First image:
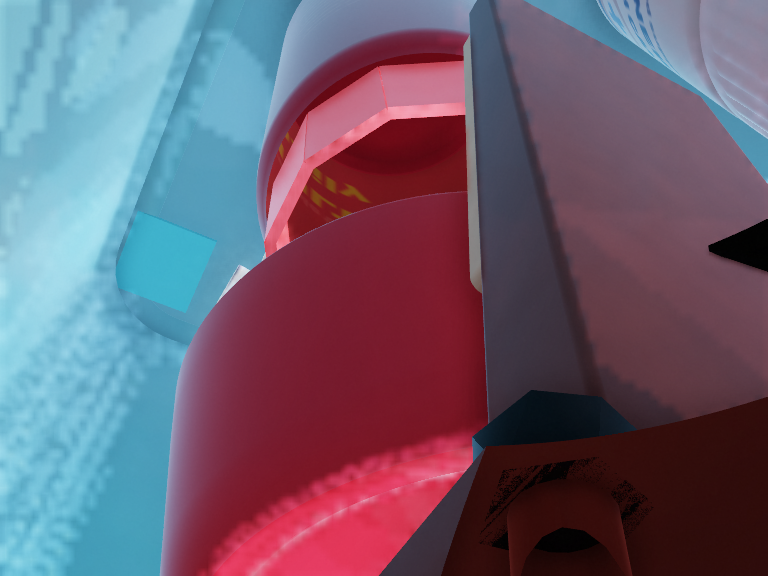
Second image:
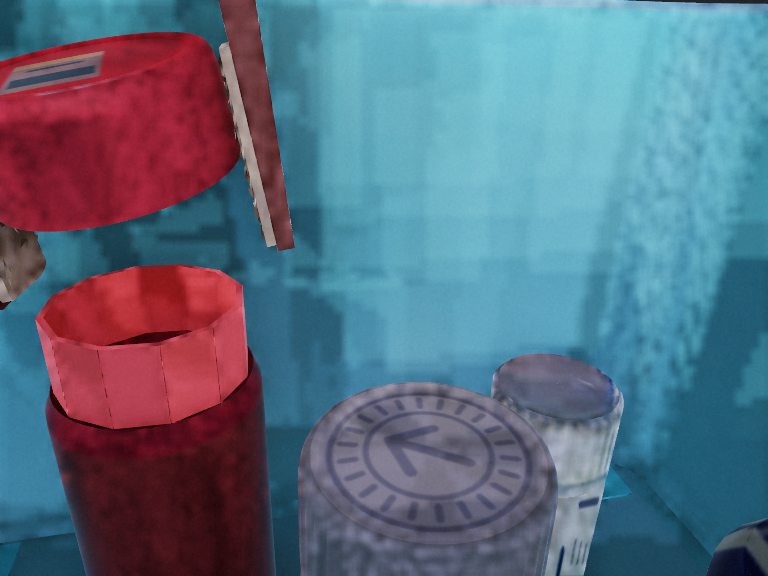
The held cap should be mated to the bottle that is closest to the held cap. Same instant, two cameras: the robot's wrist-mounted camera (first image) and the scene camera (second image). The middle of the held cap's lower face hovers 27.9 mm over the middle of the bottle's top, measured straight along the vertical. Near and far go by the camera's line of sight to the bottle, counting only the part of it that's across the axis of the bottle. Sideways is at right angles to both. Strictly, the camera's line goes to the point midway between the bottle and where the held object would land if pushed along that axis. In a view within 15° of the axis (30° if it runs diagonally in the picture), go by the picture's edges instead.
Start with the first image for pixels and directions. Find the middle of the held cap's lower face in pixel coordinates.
(444, 407)
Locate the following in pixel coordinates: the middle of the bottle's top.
(440, 271)
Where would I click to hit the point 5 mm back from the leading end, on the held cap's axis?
(453, 449)
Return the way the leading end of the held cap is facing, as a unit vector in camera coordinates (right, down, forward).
[-0.10, -0.65, 0.75]
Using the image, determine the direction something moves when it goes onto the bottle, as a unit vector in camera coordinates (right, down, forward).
[-0.05, -0.47, 0.88]
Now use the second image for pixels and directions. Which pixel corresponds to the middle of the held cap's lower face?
(123, 172)
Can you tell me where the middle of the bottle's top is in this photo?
(145, 300)
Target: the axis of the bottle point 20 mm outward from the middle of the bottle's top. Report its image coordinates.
(132, 213)
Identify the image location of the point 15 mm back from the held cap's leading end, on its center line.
(94, 99)
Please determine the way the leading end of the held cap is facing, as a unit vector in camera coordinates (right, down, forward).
[0.11, 0.82, 0.57]
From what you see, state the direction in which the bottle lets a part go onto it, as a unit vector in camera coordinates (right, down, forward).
[-0.03, 0.91, 0.42]
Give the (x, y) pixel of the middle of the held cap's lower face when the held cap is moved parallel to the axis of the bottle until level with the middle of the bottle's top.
(142, 296)
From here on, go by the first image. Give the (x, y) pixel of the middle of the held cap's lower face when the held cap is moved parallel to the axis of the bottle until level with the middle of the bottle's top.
(417, 270)
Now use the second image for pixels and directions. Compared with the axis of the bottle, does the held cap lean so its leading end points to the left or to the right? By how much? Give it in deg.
11 degrees right
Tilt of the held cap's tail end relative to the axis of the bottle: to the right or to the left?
Left
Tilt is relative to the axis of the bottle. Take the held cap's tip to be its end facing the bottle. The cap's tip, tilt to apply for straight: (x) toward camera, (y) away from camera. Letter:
x
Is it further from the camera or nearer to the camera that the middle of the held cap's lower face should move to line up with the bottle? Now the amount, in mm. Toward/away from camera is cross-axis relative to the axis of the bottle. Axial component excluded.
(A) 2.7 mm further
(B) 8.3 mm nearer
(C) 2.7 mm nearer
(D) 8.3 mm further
C
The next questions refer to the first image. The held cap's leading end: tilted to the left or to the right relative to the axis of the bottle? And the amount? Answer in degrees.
0 degrees
